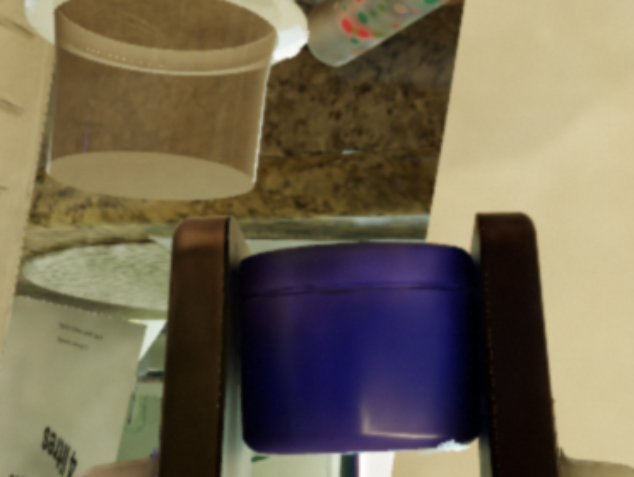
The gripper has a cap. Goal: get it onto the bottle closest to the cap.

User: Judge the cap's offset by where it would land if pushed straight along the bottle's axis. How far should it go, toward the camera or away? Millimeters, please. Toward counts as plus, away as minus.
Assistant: +16 mm
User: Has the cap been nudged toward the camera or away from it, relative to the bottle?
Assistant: Away from it
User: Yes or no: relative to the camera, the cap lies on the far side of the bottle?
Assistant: Yes
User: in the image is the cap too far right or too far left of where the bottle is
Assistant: too far right
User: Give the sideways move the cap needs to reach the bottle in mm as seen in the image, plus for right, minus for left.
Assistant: -24 mm
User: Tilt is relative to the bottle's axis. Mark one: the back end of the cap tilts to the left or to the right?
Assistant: right
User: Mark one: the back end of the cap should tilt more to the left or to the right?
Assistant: left
